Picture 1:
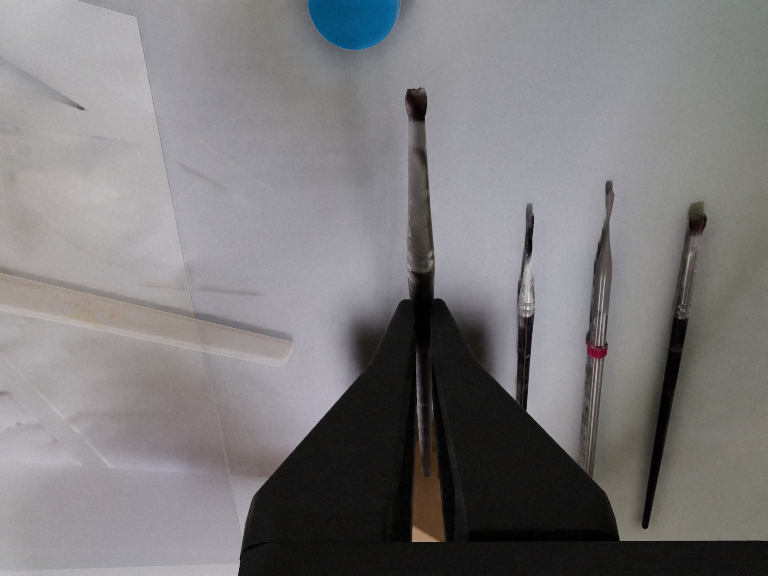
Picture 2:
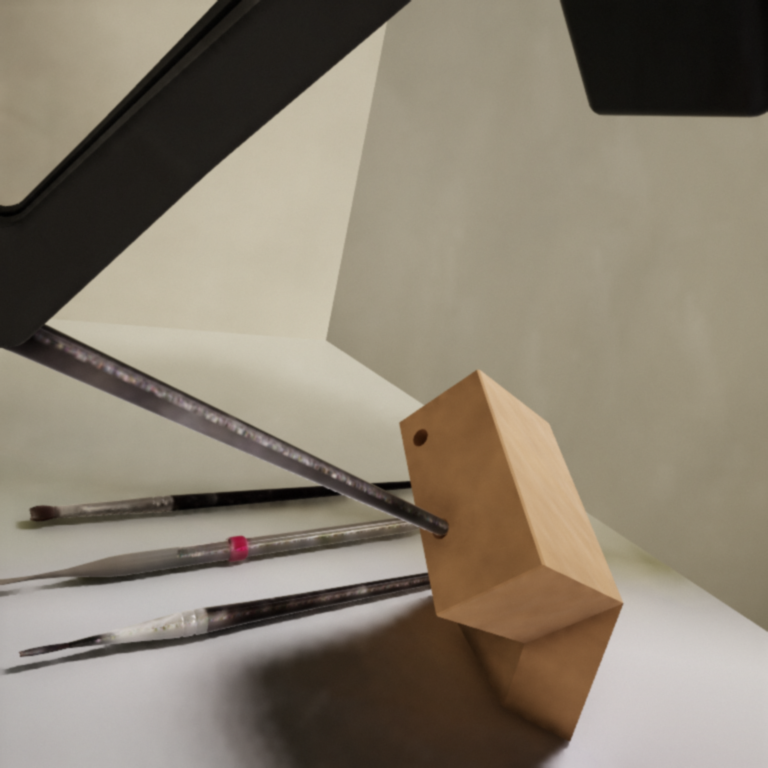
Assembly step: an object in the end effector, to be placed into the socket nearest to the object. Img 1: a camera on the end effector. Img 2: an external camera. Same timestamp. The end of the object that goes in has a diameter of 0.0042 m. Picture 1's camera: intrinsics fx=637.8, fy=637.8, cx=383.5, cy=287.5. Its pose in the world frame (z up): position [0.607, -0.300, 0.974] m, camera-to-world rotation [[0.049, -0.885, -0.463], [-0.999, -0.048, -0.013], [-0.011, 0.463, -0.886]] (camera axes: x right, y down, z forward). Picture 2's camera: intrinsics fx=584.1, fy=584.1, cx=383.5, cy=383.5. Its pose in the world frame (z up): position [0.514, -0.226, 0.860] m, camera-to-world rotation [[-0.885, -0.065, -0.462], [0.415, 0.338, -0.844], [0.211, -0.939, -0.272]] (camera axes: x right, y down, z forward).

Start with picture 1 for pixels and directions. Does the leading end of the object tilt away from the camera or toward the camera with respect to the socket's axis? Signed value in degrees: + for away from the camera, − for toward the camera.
0
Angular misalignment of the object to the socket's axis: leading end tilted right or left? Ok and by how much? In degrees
right, 1 deg
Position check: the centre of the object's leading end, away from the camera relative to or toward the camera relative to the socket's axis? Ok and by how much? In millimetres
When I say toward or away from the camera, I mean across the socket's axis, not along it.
toward, 3 mm
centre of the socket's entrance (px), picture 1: (443, 474)
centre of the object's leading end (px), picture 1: (426, 473)
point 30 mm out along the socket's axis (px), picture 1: (445, 441)
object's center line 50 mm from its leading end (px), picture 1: (425, 414)
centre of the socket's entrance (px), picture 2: (440, 528)
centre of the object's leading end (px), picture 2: (445, 529)
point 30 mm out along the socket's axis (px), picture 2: (354, 489)
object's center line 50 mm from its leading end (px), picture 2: (276, 451)
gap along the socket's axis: 6 mm
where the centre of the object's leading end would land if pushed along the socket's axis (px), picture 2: (460, 536)
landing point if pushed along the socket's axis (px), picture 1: (426, 479)
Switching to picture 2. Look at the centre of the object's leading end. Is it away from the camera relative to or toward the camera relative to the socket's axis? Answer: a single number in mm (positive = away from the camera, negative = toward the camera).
-7
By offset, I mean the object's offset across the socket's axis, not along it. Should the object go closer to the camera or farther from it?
Farther
